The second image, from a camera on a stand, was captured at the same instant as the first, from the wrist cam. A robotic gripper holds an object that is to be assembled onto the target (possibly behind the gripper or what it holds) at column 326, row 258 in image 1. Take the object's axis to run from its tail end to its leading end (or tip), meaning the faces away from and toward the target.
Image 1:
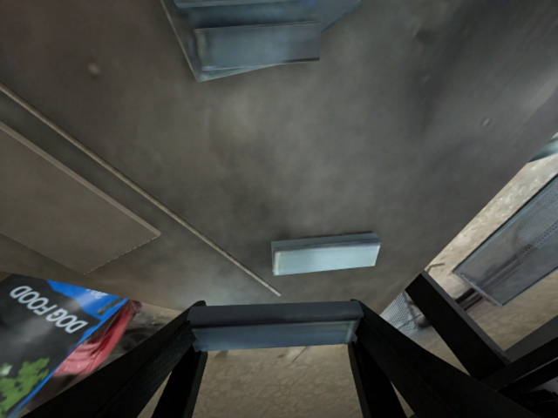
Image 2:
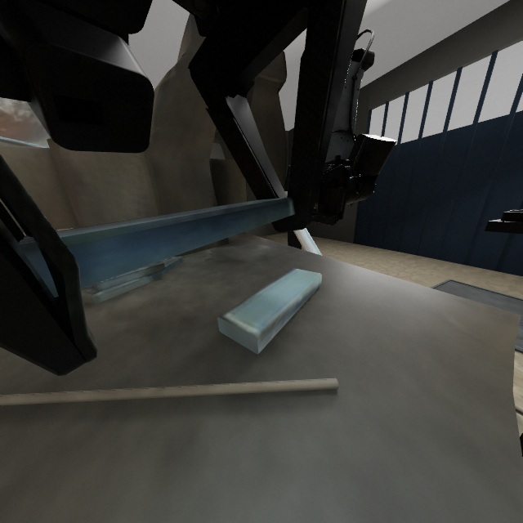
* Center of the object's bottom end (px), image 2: (214, 233)
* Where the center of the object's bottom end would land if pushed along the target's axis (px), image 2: (227, 327)
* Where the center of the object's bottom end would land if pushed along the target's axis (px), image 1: (269, 262)
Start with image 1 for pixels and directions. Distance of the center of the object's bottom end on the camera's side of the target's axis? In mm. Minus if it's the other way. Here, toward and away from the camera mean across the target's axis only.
9.2
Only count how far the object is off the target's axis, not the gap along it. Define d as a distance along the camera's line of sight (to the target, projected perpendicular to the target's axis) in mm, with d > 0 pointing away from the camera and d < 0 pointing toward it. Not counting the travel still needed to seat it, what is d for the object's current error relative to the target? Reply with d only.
-9.2
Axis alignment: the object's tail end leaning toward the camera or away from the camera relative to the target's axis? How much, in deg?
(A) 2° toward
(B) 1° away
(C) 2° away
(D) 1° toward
A
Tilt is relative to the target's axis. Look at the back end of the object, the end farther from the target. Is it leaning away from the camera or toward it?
Toward it
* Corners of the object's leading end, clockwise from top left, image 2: (45, 270), (258, 215), (296, 215), (50, 299)
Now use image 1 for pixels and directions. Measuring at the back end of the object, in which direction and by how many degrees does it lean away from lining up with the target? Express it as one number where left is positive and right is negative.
+4°
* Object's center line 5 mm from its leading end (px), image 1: (276, 330)
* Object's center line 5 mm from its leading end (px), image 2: (210, 215)
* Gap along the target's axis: 31.8 mm
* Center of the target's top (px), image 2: (279, 290)
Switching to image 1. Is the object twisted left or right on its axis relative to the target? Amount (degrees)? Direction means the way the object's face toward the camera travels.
Right, 1°
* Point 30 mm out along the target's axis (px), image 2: (278, 225)
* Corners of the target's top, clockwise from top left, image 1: (272, 249), (382, 239), (374, 267), (273, 277)
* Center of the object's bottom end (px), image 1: (275, 318)
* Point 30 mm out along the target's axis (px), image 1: (349, 307)
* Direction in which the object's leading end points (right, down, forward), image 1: [-0.05, -0.48, 0.87]
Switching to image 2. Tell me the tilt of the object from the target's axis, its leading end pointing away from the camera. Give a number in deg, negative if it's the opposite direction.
3
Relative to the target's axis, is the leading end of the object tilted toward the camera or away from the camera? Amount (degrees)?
Away, 3°
